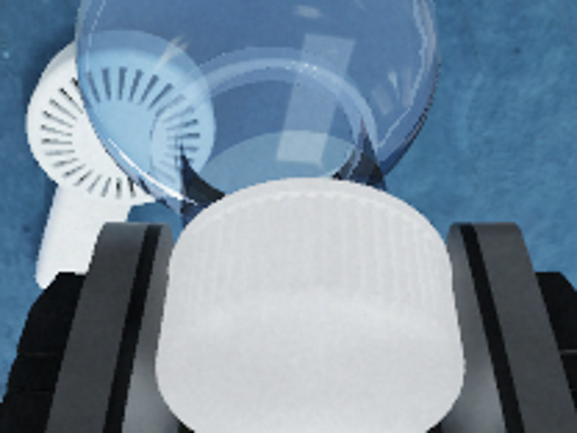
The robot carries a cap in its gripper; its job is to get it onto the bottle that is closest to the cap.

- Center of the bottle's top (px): (265, 159)
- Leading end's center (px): (310, 286)
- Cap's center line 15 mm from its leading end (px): (310, 399)
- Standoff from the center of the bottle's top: 2.27 cm
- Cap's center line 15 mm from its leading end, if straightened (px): (333, 399)
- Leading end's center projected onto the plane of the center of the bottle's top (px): (285, 160)
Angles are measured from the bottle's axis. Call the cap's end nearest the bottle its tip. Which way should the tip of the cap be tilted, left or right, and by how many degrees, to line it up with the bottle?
Left, 8 degrees
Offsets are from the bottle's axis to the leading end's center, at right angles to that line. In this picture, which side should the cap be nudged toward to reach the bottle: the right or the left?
It should be nudged toward the left.
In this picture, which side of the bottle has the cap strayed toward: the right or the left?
It has strayed toward the right.
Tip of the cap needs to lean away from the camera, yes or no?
No
